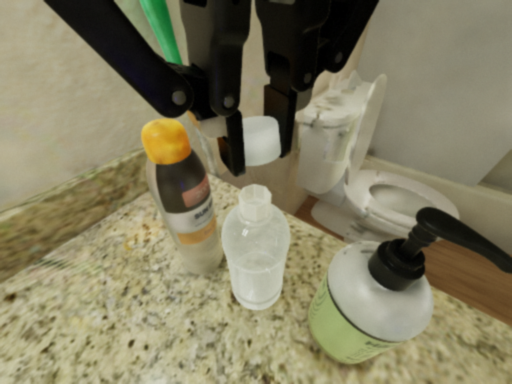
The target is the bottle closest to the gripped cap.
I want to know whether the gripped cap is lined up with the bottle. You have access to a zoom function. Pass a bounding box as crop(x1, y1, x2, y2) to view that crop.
crop(180, 110, 320, 250)
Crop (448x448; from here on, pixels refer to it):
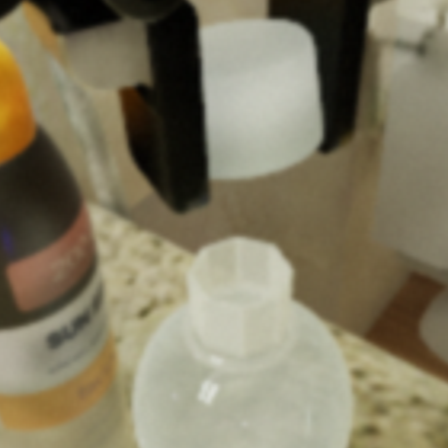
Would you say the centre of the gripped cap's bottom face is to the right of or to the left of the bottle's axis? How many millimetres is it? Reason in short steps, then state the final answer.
Leading end at [246, 142], bottle at [239, 271]
Gap along the axis ≈ 33.7 mm
Pushed straight on, it lands at [248, 270]
Its miss has a component of 8.9 px right
Scale that way ≈ 4.47 px/mm
Offset = 8.9 / 4.47 = 2.0 mm
Final answer: right, 2.0 mm
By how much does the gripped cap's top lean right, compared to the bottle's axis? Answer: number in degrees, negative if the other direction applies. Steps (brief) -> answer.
Leading end at [246, 142]
10 mm back along its center line: [238, 91]
If it were straight, that would be at [246, 94]
The difference has a component of 7.4 px left
At about 5.58 px/mm, that's 7.4 / 5.58 = 1.3 mm
Its top leans asin(1.3 / 10) = 7° that way, so its leading end points right
Final answer: -7
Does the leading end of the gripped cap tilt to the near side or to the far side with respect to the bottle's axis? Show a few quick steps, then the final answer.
If it were straight, the gripped cap would be seen about 57° from end-on
It's seen about 65° from end-on
Its top leans 65 - 57 = 8° to the far side, so its leading end points to the near side
Final answer: near side
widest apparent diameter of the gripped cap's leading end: 154 px
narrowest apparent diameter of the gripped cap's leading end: 65 px
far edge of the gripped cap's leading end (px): [246, 112]
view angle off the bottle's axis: 46 deg
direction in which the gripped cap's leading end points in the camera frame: [0.15, 0.81, 0.57]
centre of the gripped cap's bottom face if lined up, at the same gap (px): [236, 143]
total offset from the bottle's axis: 2.0 mm
